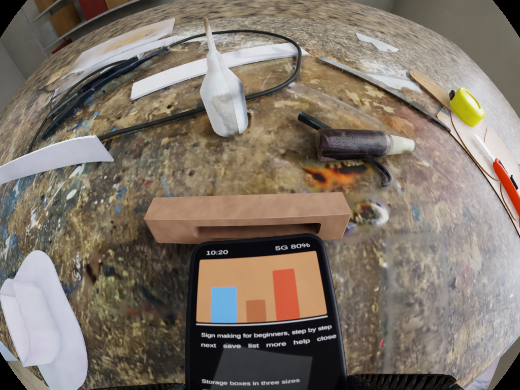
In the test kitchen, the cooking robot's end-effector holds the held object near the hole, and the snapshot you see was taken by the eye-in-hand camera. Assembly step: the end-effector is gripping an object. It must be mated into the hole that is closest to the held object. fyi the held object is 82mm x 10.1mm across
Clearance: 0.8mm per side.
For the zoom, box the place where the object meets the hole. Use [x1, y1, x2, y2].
[110, 150, 350, 390]
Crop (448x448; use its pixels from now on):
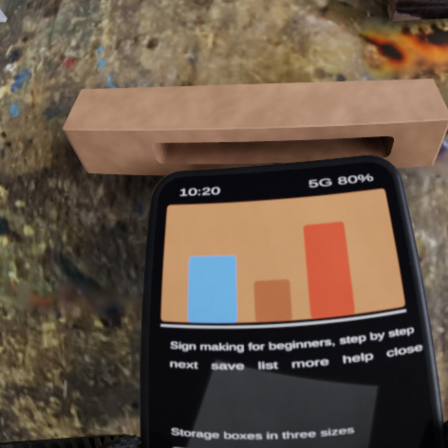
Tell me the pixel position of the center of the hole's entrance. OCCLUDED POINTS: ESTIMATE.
(272, 152)
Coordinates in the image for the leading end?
(273, 168)
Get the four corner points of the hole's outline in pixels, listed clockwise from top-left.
(149, 142), (395, 135), (389, 157), (158, 164)
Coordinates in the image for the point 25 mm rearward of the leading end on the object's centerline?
(277, 240)
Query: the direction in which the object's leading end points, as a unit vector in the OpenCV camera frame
[-0.05, -0.77, 0.64]
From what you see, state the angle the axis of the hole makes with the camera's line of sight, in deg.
50
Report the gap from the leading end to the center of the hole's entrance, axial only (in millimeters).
6
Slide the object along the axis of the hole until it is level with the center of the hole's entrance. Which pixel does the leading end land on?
(273, 155)
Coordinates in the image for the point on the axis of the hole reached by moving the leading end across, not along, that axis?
(272, 165)
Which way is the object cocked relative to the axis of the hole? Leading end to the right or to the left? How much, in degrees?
2° left
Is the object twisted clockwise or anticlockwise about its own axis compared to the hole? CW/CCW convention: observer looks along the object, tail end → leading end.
Anticlockwise
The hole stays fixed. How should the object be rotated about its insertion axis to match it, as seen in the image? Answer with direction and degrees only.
clockwise 4 degrees
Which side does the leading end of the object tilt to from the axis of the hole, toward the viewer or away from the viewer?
Toward
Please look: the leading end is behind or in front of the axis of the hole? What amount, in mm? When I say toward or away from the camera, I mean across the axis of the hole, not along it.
2 mm behind
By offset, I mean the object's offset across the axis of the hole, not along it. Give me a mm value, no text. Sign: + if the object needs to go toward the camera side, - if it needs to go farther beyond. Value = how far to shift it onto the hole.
2
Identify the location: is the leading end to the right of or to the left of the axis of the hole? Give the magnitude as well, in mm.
0 mm
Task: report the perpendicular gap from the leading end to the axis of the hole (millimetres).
2
